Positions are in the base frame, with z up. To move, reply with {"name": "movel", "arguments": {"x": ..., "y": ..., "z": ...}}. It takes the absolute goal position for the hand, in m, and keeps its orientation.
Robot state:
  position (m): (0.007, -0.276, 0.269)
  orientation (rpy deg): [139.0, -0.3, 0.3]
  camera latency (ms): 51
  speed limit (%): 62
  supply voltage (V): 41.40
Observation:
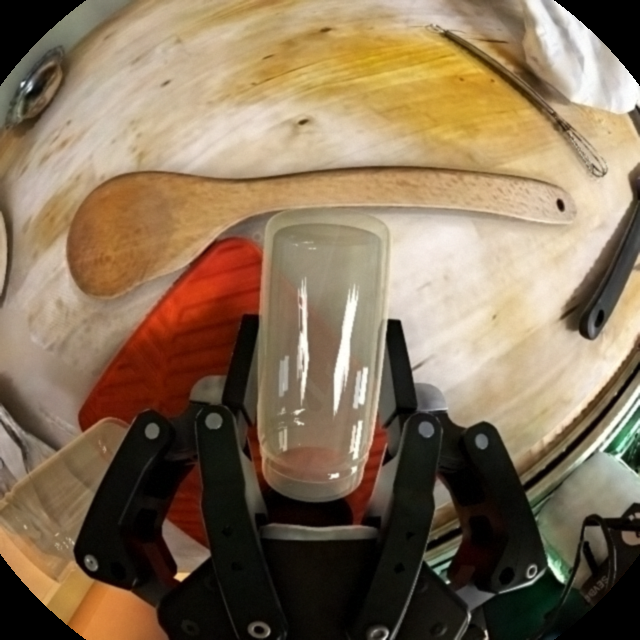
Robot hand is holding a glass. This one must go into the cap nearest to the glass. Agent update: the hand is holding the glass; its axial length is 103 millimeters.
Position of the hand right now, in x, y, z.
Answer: (0.007, -0.276, 0.269)
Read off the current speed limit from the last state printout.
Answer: 62%
